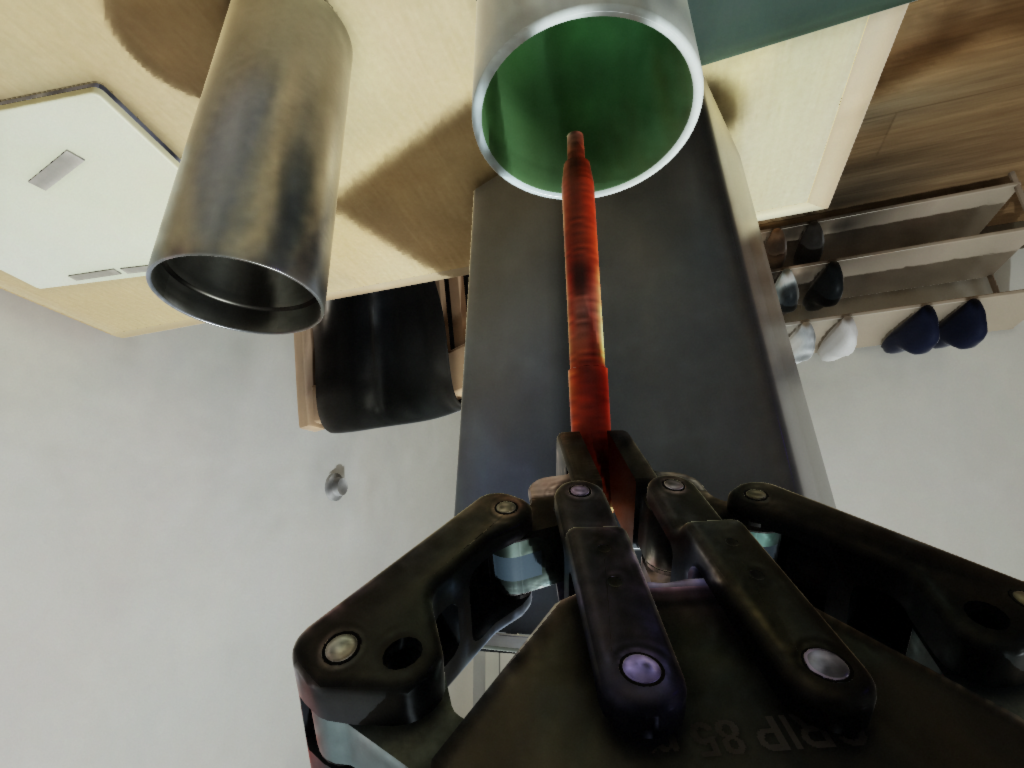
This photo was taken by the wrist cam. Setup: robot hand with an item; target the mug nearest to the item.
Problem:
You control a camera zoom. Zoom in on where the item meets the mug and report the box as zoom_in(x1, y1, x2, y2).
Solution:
zoom_in(410, 0, 890, 480)
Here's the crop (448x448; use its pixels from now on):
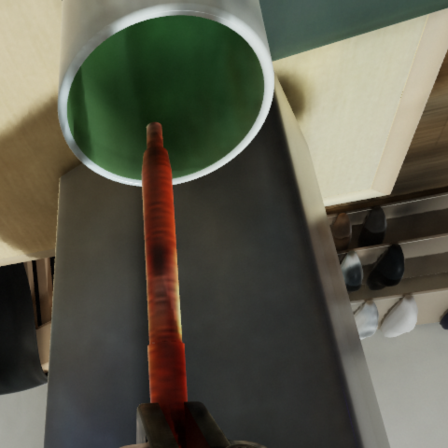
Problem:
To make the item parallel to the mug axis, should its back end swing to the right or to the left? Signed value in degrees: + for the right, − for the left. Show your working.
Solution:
Leading end at (154, 126)
50 mm back along its center line: (159, 239)
If it were straight, that would be at (160, 229)
The difference has a component of 2.1 px to the left
At about 2.66 px/mm, that's 2.1 / 2.66 = 0.8 mm
Its back end leans asin(0.8 / 50) = 1° that way, so its leading end points to the right
Answer: 1
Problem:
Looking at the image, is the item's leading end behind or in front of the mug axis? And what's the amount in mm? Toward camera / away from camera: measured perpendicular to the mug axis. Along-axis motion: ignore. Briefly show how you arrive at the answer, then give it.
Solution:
Leading end at (154, 126), mug at (163, 115)
Gap along the axis ≈ 1.2 mm
Pushed straight in, it lands at (153, 124)
Its miss has a component of 7.5 px away from the viewer
Scale that way ≈ 1.98 px/mm
Offset = 7.5 / 1.98 = 3.8 mm
Answer: behind, 3.8 mm
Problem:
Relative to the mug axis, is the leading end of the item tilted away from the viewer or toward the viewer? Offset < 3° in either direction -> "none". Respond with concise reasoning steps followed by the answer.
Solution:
If it were straight, the item would be seen about 44° from end-on
It's seen about 52° from end-on
Its back end leans 52 - 44 = 8° away from the viewer, so its leading end points toward the viewer
Answer: toward
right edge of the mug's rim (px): (265, 100)
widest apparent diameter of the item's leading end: 16 px
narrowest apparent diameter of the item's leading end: 10 px
